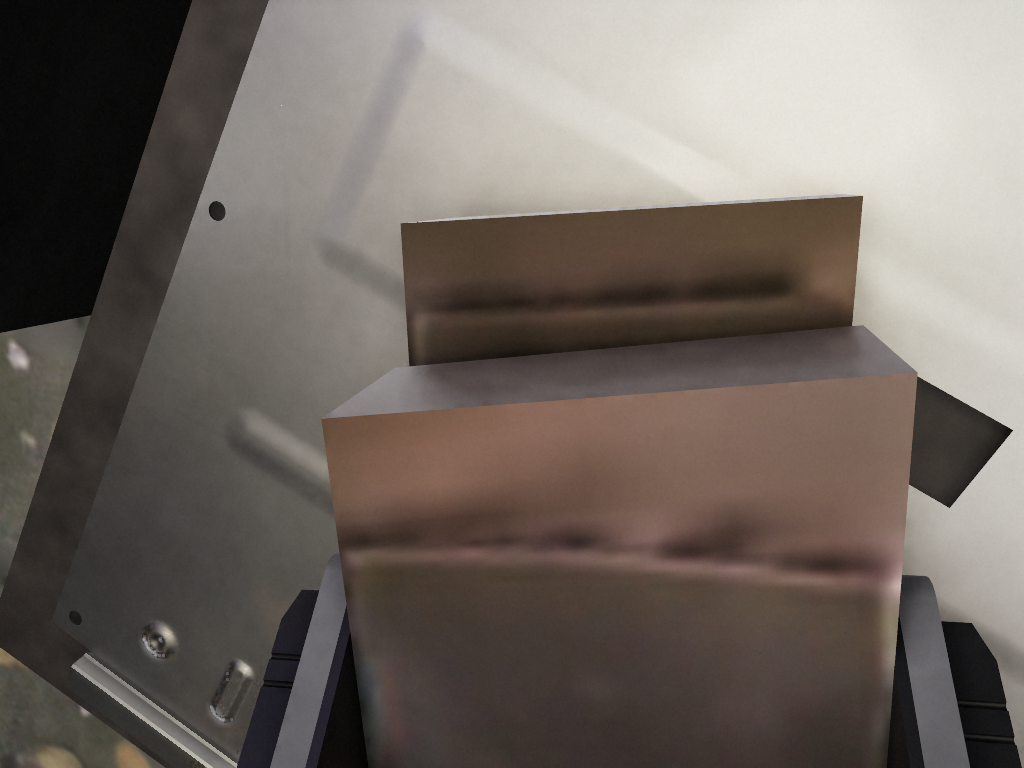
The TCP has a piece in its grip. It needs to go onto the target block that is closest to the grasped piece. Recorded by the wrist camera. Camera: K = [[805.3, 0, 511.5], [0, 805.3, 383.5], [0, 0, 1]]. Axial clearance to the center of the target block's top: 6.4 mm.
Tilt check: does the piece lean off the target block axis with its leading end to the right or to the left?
Left

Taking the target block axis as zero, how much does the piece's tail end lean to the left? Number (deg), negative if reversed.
-5

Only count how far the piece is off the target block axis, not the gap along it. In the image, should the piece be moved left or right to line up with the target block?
Left

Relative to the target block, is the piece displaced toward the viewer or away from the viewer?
Away from the viewer

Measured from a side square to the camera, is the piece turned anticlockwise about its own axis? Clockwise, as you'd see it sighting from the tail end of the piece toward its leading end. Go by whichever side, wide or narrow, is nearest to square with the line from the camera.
Yes

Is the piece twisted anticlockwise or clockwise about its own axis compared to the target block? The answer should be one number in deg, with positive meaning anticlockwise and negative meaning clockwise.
1

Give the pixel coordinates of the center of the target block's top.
(612, 532)

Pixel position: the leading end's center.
(619, 585)

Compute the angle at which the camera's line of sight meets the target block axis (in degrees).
25 degrees

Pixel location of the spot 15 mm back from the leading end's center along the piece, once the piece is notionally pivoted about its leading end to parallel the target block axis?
(604, 629)

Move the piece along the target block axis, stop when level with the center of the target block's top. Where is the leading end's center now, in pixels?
(624, 568)
